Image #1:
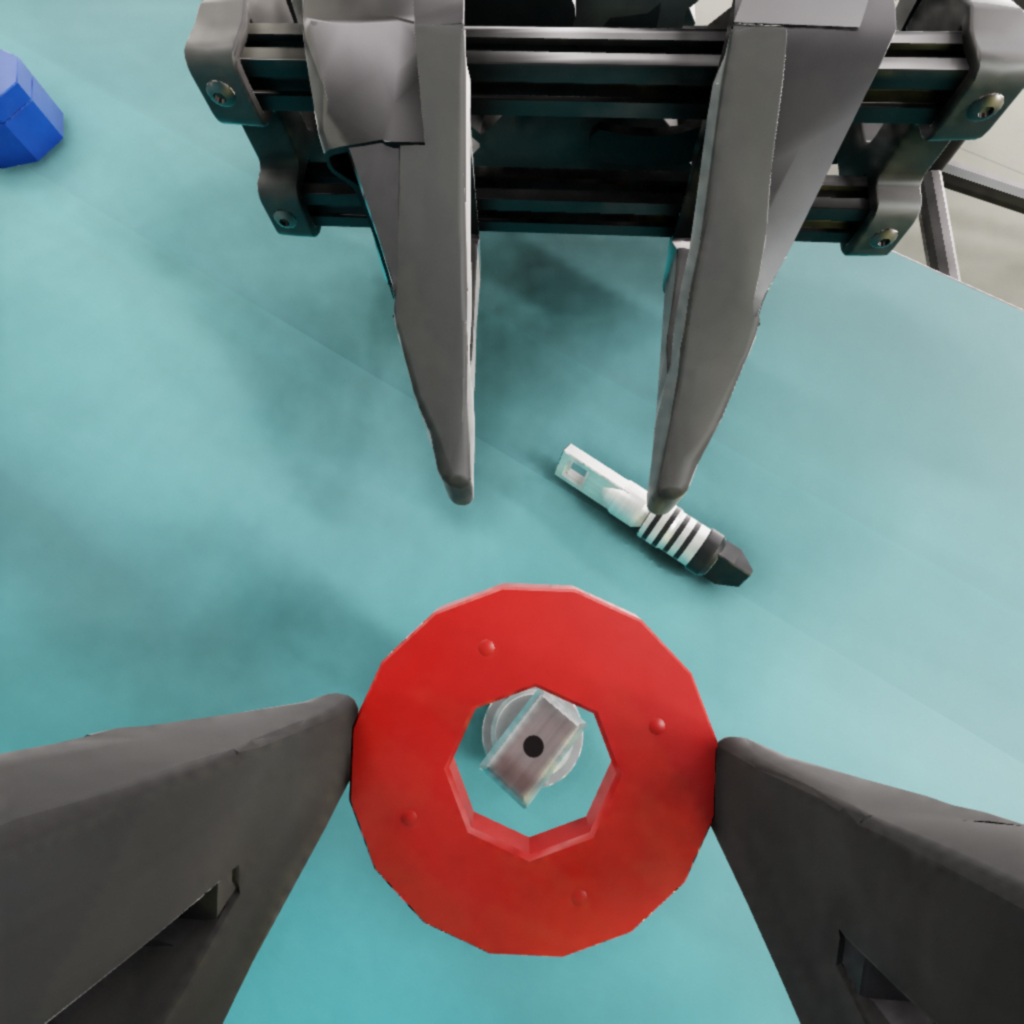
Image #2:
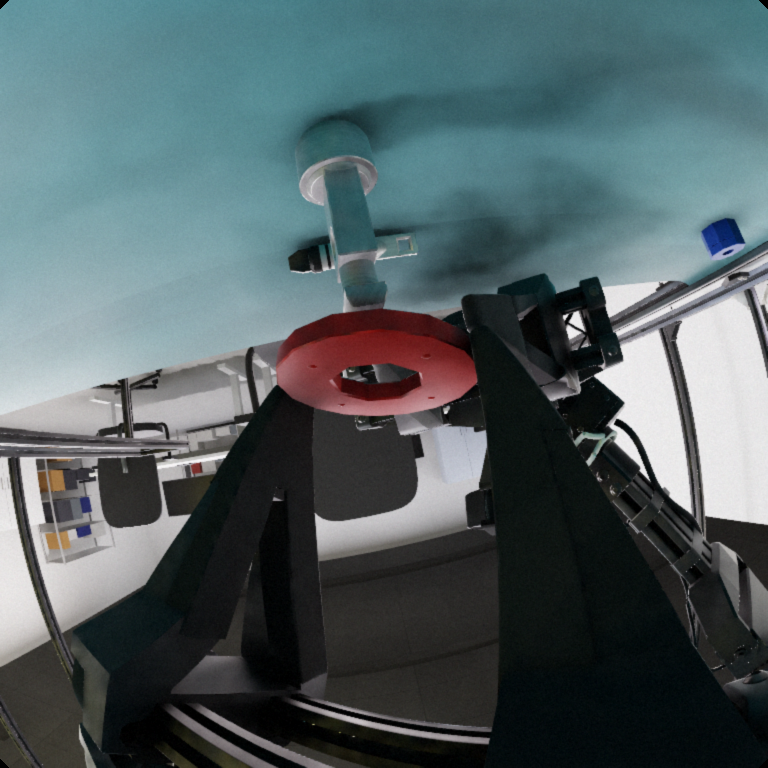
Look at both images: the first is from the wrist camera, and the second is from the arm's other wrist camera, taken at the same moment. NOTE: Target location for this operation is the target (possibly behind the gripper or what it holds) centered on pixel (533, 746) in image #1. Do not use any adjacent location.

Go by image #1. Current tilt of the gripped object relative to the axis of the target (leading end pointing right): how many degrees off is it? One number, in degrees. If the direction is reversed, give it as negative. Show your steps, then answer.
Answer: Leading end at (531, 755)
10 mm back along its center line: (533, 793)
If it were straight, that would be at (531, 763)
The difference has a component of 1.3 px right
At about 9.24 px/mm, that's 1.3 / 9.24 = 0.1 mm
Its tail end leans asin(0.1 / 10) = 1° that way, so its leading end points left
Answer: -1
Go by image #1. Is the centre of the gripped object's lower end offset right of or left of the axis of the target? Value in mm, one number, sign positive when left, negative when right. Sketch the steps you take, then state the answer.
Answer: Leading end at (531, 755), target at (533, 746)
Gap along the axis ≈ 11.7 mm
Pushed straight on, it lands at (531, 748)
Its miss has a component of 2.0 px left
Scale that way ≈ 6.9 px/mm
Offset = 2.0 / 6.9 = 0.3 mm
Answer: 0.3
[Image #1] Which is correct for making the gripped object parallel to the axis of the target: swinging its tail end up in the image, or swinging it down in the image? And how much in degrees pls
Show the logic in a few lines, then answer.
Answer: Leading end at (531, 755)
10 mm back along its center line: (533, 793)
If it were straight, that would be at (531, 763)
The difference has a component of 31.1 px down in the image
At about 10.12 px/mm, that's 31.1 / 10.12 = 3.1 mm
Its tail end leans asin(3.1 / 10) = 18° that way, so its leading end points up in the image
Answer: Up, 18 deg
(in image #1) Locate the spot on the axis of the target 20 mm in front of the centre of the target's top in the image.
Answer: (534, 759)
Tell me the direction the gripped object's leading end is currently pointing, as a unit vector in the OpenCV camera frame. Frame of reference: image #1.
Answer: [0.01, 0.01, 1.00]
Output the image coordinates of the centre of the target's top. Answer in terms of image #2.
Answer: (366, 315)
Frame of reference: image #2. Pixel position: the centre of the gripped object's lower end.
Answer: (377, 364)
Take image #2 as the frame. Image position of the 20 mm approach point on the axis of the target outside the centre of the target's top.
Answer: (384, 401)
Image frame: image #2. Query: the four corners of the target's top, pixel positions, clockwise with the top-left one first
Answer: (351, 306), (387, 301), (379, 322), (348, 327)
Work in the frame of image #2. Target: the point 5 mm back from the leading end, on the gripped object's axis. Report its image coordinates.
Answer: (377, 385)
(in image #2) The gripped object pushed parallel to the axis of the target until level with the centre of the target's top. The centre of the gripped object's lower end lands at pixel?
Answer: (367, 314)
